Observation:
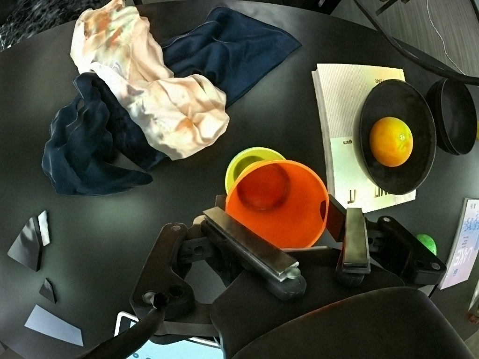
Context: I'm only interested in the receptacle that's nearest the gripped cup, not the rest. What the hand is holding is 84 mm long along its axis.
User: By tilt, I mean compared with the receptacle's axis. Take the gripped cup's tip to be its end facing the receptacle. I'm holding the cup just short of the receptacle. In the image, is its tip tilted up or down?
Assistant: Up
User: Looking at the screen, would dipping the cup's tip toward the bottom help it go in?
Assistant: Yes
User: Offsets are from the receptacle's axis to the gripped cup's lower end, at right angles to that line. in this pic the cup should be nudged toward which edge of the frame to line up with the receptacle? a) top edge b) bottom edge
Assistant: a
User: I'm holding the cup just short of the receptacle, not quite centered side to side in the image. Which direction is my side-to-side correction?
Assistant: Leftward.
